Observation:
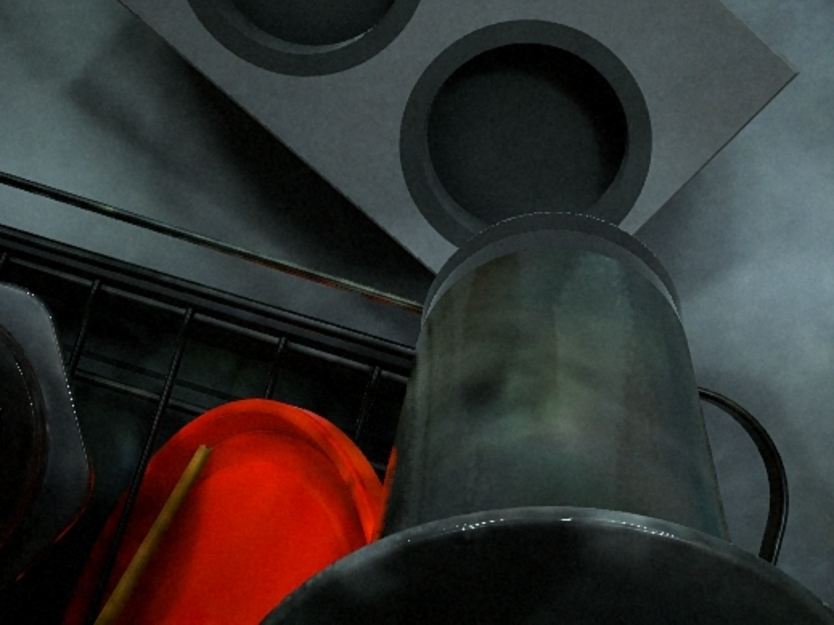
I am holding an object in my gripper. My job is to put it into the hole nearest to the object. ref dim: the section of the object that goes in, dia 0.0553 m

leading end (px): (551, 331)
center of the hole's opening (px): (524, 146)
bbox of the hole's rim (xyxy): [421, 42, 629, 245]
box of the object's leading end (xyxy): [421, 210, 682, 443]
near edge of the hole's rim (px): (532, 42)
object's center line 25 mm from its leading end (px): (551, 391)
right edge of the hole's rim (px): (629, 155)
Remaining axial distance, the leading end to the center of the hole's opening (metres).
Can't tell exactly when looking along the axis: about 0.066 to 0.099 m. A side view would help.
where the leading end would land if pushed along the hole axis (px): (554, 222)
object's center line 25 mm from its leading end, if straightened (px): (549, 382)
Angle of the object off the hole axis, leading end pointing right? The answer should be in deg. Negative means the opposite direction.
-1.2
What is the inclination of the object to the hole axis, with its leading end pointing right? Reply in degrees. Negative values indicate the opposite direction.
-1.2
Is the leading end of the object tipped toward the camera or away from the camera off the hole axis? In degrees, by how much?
toward, 4.2°
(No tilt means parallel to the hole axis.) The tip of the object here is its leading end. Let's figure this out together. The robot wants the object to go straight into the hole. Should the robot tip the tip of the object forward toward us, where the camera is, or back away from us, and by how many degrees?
Back away from us, 4.2 degrees.
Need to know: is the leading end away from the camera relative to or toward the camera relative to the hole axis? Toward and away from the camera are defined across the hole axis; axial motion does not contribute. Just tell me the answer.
away
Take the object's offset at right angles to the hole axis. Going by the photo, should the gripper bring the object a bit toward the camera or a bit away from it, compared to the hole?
A bit toward the camera, 20 mm.
